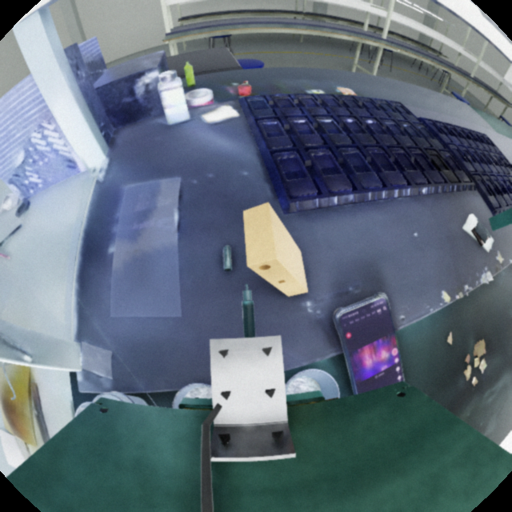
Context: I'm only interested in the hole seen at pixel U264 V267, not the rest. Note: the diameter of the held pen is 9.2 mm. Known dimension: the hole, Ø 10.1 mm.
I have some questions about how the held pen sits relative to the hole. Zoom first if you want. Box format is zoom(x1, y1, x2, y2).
zoom(210, 240, 310, 340)
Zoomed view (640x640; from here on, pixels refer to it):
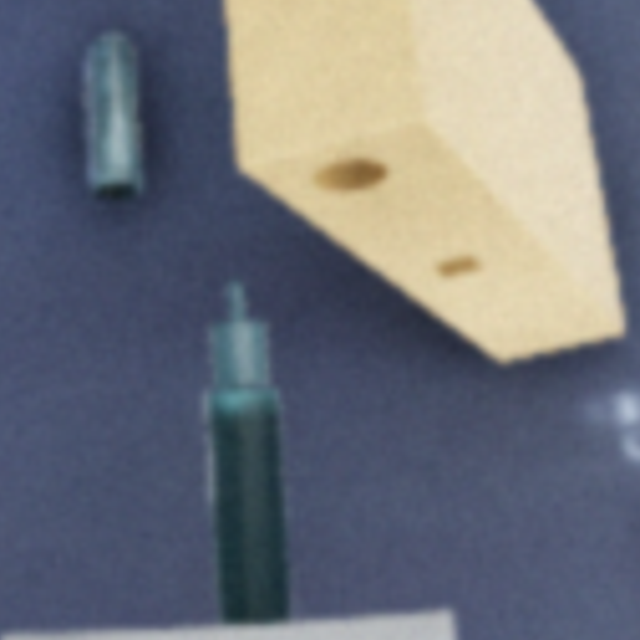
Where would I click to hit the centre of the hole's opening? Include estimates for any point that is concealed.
(349, 176)
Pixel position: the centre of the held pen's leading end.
(235, 279)
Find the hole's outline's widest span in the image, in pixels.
78 px
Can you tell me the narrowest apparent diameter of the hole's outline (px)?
30 px
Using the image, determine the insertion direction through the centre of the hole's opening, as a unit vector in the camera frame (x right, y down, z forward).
[-0.09, -0.89, 0.44]
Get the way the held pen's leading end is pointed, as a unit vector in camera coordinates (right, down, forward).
[-0.06, -0.98, 0.21]
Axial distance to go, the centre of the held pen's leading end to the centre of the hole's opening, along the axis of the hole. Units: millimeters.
13.1 mm
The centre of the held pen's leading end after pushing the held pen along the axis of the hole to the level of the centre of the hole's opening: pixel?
(227, 182)
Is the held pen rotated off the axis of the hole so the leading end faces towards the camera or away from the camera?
towards
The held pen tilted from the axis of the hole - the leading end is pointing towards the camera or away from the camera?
towards
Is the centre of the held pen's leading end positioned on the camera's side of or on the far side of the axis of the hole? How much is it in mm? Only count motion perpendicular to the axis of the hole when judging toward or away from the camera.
camera's side, 1.6 mm
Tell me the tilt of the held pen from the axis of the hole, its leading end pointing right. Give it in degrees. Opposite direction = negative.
2
